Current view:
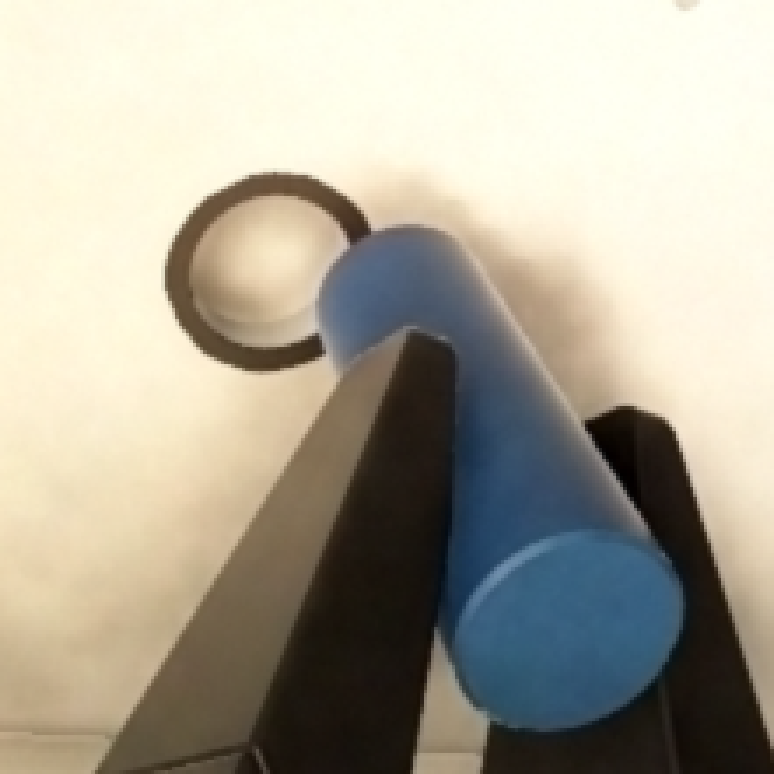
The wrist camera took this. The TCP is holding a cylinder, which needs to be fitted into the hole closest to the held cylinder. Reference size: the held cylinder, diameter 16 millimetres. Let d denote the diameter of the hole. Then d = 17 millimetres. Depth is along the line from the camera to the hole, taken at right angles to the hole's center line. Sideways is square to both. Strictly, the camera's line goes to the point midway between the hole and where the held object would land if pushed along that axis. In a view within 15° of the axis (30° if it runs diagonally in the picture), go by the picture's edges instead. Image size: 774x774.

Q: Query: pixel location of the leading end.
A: (400, 302)
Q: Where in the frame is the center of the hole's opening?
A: (272, 274)
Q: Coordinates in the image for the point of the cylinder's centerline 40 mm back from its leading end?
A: (531, 556)
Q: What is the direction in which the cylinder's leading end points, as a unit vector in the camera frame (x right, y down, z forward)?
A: [-0.25, -0.38, 0.89]
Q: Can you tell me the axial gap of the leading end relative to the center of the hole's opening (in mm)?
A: 20 mm
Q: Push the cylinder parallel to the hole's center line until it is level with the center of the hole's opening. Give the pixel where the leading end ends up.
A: (355, 233)
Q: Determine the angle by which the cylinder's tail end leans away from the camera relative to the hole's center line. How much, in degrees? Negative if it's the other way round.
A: +5
